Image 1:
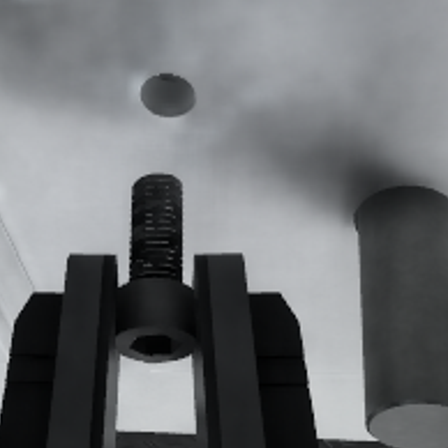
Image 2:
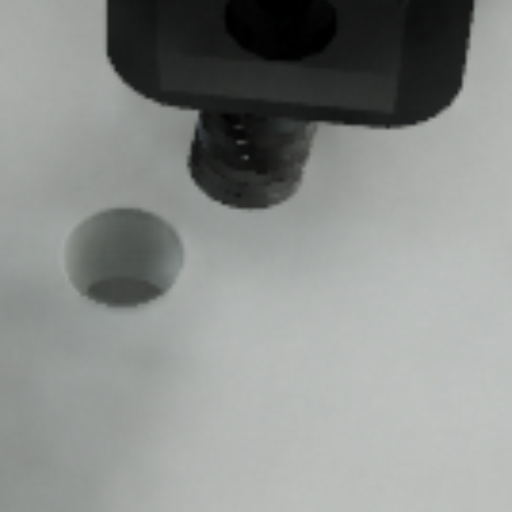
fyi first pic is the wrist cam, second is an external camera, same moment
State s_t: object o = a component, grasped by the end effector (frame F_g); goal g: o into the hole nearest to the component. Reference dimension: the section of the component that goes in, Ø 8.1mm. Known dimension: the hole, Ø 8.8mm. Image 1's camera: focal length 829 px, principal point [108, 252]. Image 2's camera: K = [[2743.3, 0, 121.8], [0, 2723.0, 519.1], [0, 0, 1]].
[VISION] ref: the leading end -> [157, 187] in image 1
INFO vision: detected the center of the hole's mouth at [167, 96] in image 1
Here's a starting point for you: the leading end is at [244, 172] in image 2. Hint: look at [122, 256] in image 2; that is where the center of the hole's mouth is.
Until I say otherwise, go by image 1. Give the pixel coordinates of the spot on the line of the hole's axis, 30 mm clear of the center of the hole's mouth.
[143, 236]
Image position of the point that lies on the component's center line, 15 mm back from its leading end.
[156, 266]
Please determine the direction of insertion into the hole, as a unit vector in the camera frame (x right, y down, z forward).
[0.15, -0.78, 0.61]
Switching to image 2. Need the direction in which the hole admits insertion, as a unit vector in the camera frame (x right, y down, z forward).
[0.00, 0.50, 0.87]
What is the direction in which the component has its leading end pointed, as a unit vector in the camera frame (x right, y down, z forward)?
[-0.14, 0.57, 0.81]
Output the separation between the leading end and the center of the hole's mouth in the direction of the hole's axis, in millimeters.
12.2
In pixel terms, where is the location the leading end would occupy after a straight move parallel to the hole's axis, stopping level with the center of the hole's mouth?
[238, 271]
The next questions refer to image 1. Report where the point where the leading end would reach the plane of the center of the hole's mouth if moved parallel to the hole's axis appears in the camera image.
[165, 135]
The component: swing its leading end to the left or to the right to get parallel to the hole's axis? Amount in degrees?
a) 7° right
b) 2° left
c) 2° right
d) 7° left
a
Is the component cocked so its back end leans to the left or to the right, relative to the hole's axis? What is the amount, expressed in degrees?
7° right
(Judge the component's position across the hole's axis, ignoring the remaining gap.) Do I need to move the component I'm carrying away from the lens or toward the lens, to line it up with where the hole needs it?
I need to move it toward the lens.
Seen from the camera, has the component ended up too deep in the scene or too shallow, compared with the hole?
Too deep
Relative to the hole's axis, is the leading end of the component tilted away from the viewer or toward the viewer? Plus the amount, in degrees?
7° toward
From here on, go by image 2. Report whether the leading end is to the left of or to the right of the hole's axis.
right
